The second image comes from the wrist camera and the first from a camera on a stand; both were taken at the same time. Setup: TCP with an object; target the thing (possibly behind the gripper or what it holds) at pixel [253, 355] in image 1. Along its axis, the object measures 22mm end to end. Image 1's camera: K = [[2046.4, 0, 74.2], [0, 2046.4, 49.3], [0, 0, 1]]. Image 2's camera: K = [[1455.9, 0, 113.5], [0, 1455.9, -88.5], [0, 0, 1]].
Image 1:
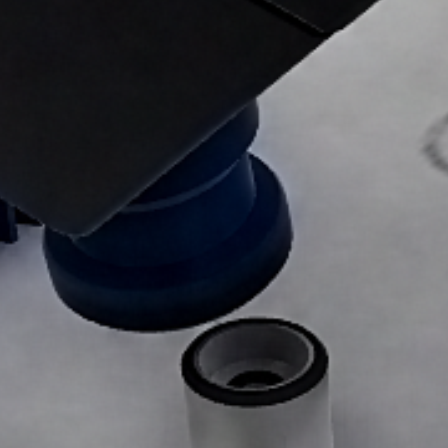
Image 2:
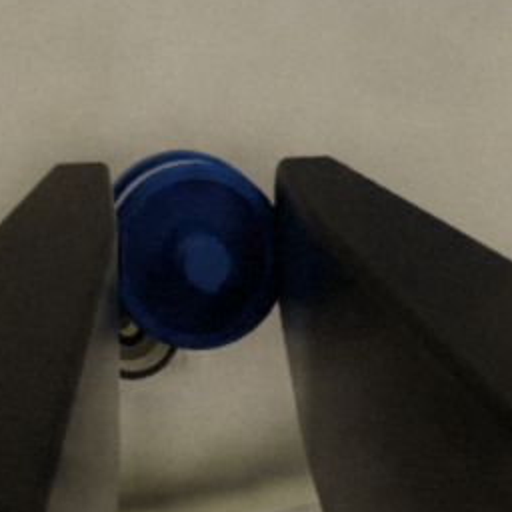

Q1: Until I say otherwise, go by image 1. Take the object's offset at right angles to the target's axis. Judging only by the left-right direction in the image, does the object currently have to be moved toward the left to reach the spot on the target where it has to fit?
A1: No
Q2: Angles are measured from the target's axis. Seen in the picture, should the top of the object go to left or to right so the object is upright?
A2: right
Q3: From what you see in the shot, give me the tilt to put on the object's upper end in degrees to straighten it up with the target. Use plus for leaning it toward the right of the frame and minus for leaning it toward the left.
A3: 6°
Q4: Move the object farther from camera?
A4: No
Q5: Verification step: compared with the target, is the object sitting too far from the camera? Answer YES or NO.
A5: YES
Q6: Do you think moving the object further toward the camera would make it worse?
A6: No
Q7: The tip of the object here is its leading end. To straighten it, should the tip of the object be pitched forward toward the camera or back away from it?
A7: The tip should be pitched forward toward the camera.
